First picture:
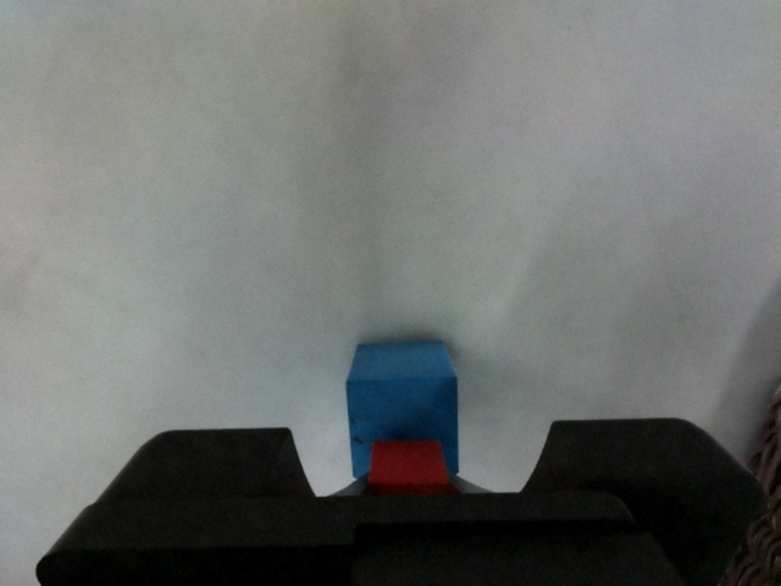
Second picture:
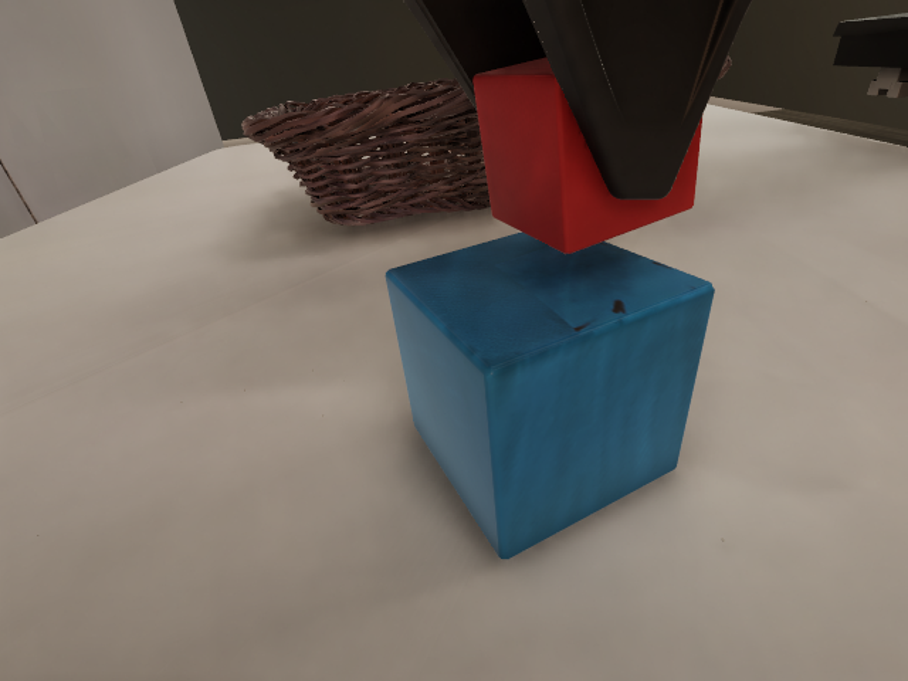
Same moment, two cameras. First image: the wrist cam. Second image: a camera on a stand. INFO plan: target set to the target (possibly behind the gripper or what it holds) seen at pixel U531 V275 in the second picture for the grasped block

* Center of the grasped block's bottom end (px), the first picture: (406, 472)
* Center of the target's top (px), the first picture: (403, 430)
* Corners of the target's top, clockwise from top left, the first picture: (344, 381), (457, 376), (459, 476), (352, 480)
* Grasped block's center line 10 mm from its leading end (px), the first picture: (407, 487)
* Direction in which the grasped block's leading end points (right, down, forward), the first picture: [0.02, -0.12, 0.99]
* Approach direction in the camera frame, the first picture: [0.01, -0.19, 0.98]
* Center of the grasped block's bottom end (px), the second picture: (585, 213)
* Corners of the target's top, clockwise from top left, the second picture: (382, 269), (556, 220), (720, 282), (486, 373)
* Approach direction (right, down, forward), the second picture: [0.11, 0.84, 0.53]
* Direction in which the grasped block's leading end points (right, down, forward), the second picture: [0.17, 0.82, 0.55]
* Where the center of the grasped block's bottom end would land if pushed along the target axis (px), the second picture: (583, 257)
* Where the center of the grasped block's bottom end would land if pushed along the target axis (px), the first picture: (405, 457)

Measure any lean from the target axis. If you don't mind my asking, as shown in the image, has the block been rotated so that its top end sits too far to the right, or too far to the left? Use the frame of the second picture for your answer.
Its top end sits 3° too far to the left.

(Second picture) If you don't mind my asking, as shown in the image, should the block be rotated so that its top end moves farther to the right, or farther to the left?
Its top end should move 3° farther to the right.

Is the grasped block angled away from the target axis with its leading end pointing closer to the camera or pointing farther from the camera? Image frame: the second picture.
Farther

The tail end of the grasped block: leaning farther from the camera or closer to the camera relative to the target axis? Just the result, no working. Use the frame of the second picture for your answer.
Closer

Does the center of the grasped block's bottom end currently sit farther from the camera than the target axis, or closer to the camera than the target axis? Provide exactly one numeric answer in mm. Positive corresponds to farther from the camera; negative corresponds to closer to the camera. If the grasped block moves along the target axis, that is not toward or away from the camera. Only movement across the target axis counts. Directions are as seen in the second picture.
9

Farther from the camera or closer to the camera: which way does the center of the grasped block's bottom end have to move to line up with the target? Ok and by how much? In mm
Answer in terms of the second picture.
9 mm closer

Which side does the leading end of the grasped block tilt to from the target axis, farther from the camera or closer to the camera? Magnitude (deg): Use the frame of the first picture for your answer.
4° farther

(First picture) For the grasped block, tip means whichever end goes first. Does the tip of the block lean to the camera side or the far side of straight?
It leans to the far side, by 4°.
